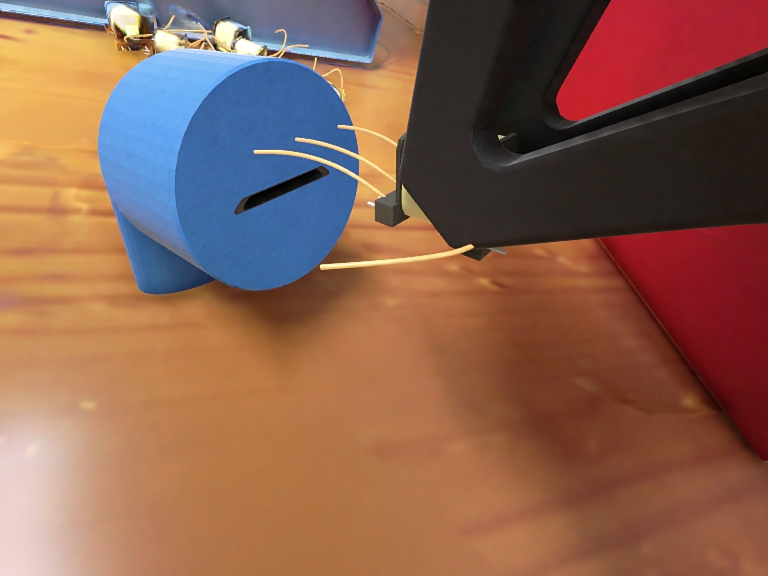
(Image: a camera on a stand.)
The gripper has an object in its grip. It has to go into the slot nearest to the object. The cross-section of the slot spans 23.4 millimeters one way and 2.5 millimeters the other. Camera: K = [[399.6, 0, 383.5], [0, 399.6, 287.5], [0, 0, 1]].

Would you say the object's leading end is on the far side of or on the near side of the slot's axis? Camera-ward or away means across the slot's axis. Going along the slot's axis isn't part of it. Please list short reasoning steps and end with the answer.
Leading end at [300, 137], slot at [285, 187]
Gap along the axis ≈ 7.1 mm
Pushed straight in, it lands at [277, 131]
Its miss has a component of 20.3 px to the near side
Scale that way ≈ 3.65 px/mm
Offset = 20.3 / 3.65 = 5.6 mm
Final answer: Near side
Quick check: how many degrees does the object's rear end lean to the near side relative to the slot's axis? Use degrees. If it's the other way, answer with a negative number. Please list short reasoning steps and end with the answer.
Leading end at [300, 137]
20 mm back along its center line: [374, 158]
If it were straight, that would be at [375, 157]
The difference has a component of 0.4 px to the near side
At about 3.54 px/mm, that's 0.4 / 3.54 = 0.1 mm
Its rear end leans asin(0.1 / 20) = 0° that way
Final answer: 0
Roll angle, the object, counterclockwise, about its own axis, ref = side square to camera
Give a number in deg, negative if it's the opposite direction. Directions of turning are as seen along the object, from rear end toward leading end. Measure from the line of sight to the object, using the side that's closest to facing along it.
24
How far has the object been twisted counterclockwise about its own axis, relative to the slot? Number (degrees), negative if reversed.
-1
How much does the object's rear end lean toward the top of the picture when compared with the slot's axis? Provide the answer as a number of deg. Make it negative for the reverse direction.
-1
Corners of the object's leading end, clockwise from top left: [255, 148], [337, 124], [337, 128], [256, 153]
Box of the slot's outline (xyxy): [243, 169, 322, 208]
